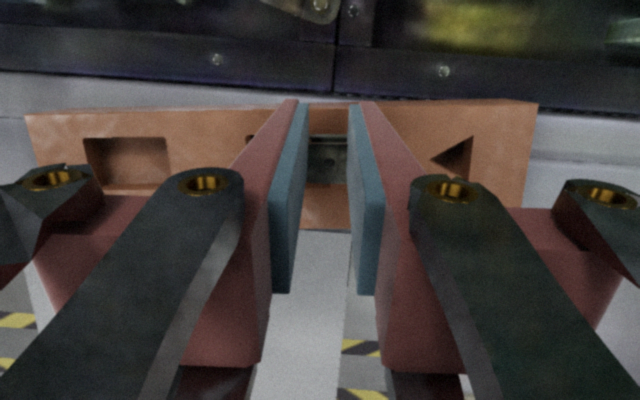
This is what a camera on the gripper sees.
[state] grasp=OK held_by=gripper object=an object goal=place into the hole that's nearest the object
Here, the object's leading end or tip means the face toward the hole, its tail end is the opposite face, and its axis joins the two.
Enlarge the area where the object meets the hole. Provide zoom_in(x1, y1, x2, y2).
zoom_in(200, 50, 430, 280)
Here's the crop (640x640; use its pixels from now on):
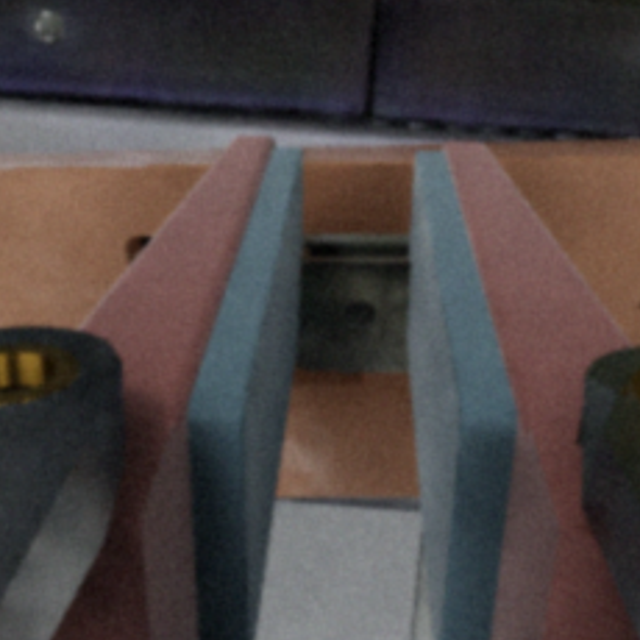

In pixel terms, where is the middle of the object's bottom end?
(336, 287)

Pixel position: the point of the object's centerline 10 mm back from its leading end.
(334, 310)

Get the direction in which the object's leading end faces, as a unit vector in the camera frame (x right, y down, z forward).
[0.02, -0.37, 0.93]

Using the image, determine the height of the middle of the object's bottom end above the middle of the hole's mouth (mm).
2 mm

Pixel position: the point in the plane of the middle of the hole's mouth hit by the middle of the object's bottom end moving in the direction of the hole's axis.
(337, 283)

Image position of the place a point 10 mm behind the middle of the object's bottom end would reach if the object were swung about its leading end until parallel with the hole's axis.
(333, 306)

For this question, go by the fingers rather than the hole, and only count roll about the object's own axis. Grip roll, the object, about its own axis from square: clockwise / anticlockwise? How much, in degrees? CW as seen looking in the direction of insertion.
anticlockwise, 1°

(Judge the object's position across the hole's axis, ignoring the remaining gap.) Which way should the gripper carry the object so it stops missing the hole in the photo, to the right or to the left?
It should carry it to the left.

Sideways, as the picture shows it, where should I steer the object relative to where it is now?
Further left

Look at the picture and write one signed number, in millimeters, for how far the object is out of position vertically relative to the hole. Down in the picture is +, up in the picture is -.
-4 mm

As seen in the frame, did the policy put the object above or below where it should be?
Above
